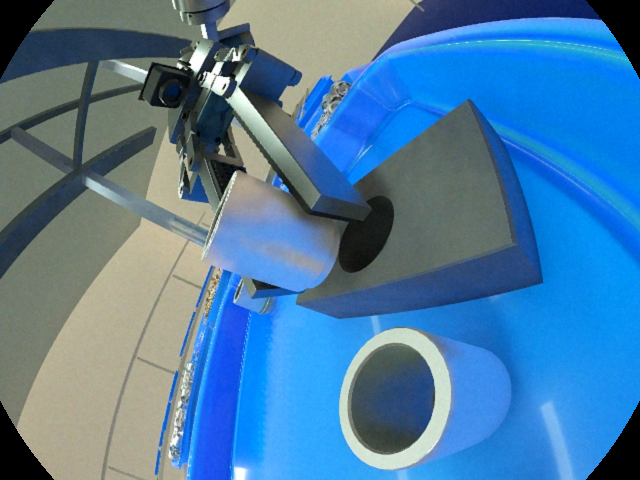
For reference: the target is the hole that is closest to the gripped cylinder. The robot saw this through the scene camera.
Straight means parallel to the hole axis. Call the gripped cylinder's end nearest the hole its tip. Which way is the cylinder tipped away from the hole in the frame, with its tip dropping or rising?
rising
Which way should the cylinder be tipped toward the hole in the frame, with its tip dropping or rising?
dropping
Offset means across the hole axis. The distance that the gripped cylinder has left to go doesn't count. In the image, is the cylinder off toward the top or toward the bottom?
Bottom
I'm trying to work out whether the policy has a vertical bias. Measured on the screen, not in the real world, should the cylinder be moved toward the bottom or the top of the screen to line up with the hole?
Top
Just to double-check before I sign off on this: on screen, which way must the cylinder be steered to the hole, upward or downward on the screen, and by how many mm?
Upward, 12.1 mm
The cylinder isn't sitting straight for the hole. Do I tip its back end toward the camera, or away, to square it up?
Away
